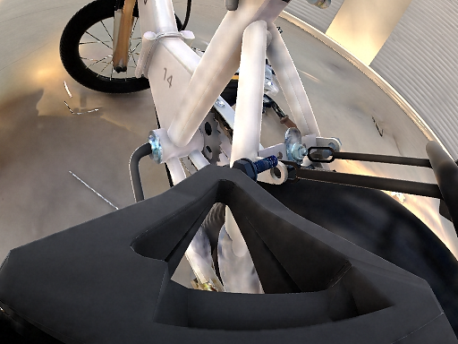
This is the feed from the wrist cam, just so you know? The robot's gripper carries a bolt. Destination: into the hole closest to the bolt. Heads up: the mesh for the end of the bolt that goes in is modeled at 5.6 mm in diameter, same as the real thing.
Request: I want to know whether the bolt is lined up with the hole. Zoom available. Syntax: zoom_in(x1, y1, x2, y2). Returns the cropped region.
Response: zoom_in(220, 100, 320, 200)
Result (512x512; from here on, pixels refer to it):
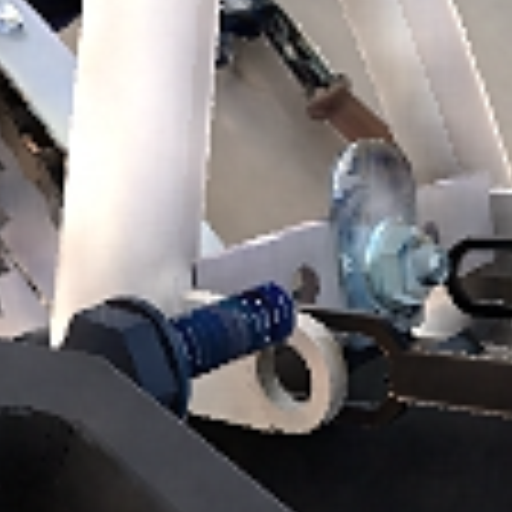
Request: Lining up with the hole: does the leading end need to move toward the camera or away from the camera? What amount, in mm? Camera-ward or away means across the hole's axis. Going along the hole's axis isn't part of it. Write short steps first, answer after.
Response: Leading end at (272, 312), hole at (283, 376)
Gap along the axis ≈ 5.3 mm
Pushed straight in, it lands at (306, 299)
Its miss has a component of 50.7 px toward the camera
Scale that way ≈ 7.54 px/mm
Offset = 50.7 / 7.54 = 6.7 mm
Final answer: away, 6.7 mm
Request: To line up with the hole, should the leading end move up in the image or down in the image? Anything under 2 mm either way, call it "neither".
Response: down
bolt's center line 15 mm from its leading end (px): (157, 357)
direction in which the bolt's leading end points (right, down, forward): [0.77, -0.28, 0.57]
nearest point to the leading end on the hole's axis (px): (249, 391)
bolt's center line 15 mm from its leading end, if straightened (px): (159, 356)
